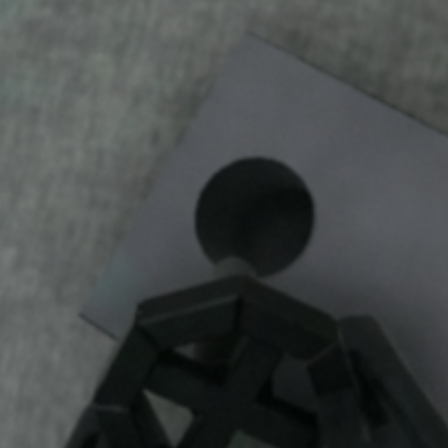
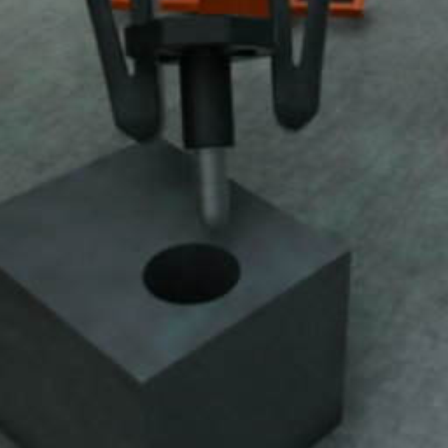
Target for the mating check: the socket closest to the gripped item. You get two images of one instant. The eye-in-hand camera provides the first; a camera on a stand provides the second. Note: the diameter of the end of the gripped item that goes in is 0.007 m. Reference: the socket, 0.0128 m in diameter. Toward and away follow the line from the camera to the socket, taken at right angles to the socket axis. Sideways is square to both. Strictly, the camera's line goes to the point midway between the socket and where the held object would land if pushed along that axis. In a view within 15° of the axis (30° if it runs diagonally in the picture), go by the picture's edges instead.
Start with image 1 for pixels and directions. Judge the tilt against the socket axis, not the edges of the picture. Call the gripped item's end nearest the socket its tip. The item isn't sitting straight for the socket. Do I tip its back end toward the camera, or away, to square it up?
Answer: Away

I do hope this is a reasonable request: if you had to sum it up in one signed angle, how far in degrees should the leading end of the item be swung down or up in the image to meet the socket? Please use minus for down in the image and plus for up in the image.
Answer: -21°

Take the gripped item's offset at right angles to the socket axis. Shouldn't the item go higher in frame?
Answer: Yes
